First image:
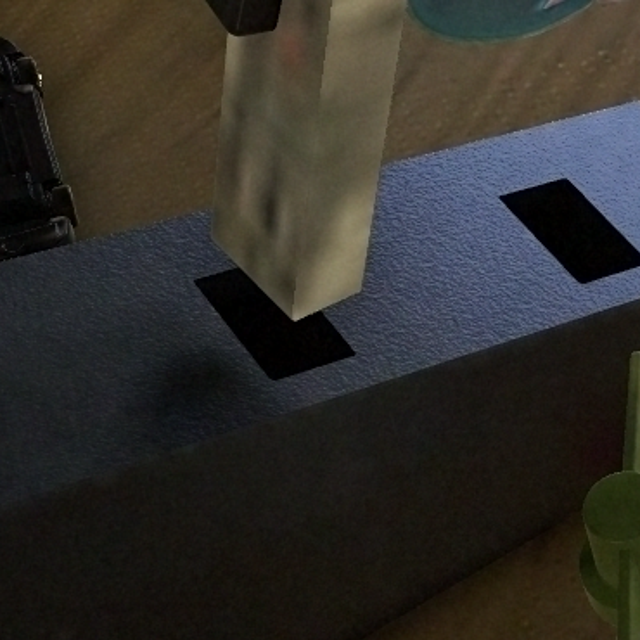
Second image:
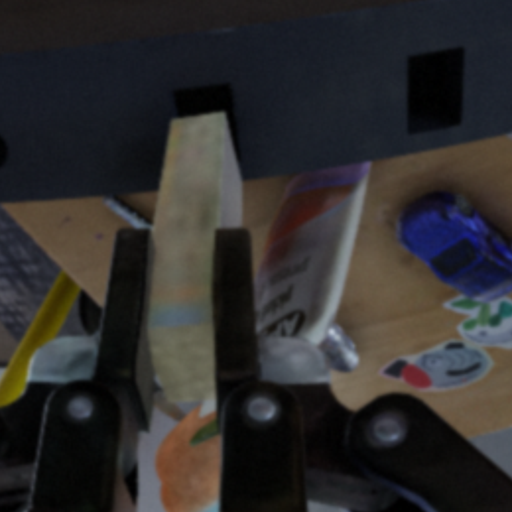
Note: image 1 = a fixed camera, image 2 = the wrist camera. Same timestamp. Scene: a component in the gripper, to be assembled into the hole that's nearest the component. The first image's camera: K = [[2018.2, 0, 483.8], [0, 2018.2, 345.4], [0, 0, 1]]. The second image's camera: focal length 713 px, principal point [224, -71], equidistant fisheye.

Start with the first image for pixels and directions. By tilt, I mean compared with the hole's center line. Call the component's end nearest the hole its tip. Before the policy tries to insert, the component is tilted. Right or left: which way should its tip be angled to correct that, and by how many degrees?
Left, 4 degrees
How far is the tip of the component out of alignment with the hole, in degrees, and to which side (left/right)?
4 degrees, right
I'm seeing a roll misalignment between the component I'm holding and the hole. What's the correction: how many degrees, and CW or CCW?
5° CW
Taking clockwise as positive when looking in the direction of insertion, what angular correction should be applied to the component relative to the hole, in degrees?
5°
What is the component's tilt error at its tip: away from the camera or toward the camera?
The tip is off by 3° away from the camera.
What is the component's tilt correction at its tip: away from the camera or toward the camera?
The tip needs 3° toward the camera.
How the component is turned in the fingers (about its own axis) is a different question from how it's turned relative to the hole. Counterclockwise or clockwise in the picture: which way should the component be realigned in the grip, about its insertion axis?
clockwise
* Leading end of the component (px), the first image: [285, 264]
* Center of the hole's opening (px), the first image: [274, 317]
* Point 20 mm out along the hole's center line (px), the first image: [292, 232]
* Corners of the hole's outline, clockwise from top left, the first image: [191, 280], [276, 257], [357, 354], [271, 381]
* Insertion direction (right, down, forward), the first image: [-0.23, 0.72, 0.66]
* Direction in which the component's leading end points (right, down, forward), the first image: [-0.15, 0.70, 0.70]
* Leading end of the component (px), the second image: [207, 152]
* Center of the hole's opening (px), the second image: [205, 127]
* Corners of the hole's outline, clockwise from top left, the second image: [168, 90], [230, 82], [241, 161], [182, 168]
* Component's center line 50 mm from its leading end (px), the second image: [195, 277]
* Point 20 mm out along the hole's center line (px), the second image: [208, 167]
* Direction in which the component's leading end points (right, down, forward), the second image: [0.03, -0.29, 0.96]
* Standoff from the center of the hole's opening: 1.3 cm
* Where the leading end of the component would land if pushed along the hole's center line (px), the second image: [205, 127]
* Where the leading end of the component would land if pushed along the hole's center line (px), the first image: [274, 317]
